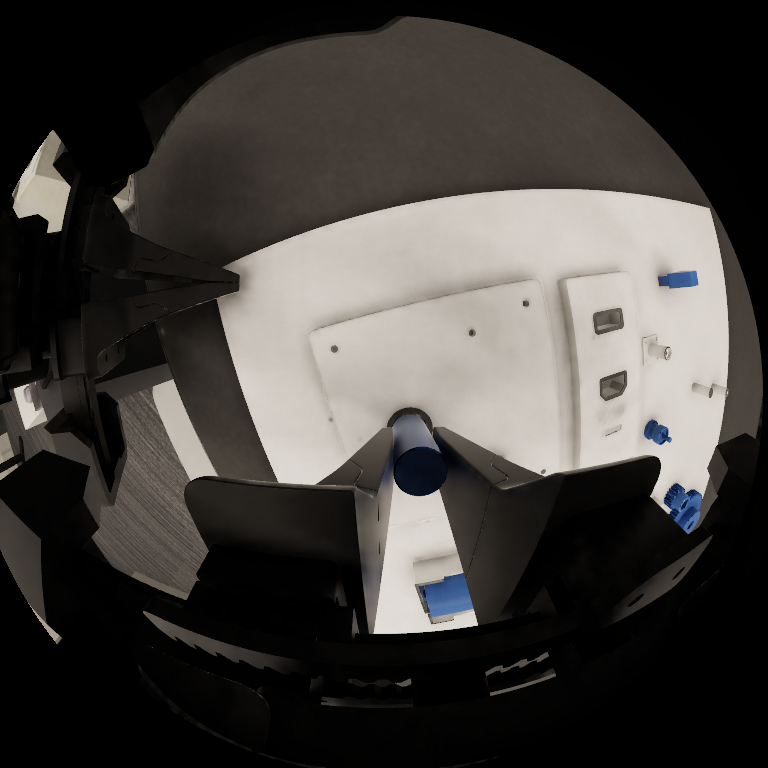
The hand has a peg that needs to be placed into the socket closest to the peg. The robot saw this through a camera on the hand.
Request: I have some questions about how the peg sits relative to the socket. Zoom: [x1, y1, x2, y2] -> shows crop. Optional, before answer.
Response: [340, 360, 510, 530]
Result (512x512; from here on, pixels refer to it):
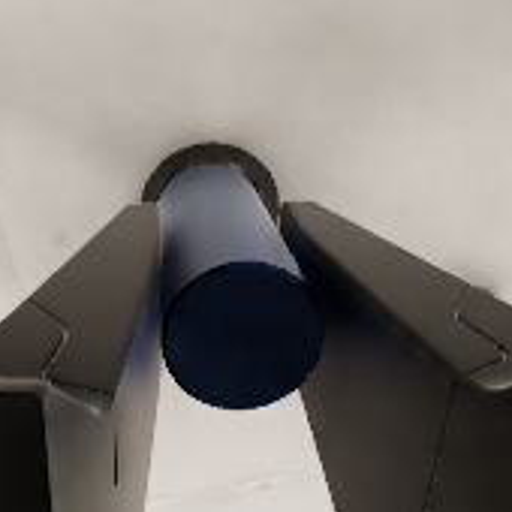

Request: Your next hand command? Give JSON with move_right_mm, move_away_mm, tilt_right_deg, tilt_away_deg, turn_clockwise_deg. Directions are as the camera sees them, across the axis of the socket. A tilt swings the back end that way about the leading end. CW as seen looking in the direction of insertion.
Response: {"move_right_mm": 0.3, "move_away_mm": 0.1, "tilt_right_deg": -2, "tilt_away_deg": 8, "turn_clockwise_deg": 0}

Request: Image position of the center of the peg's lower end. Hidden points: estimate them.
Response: (208, 214)

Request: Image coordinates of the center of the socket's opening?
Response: (210, 209)

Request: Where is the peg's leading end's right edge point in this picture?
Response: (260, 206)

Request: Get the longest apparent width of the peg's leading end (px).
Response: 105 px

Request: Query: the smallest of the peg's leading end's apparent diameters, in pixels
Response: 100 px

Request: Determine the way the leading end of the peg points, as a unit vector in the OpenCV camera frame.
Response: [0.01, -0.09, 1.00]

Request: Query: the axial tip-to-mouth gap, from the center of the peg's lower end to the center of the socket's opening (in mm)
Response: 2 mm

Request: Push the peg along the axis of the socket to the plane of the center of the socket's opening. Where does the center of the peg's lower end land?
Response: (207, 209)
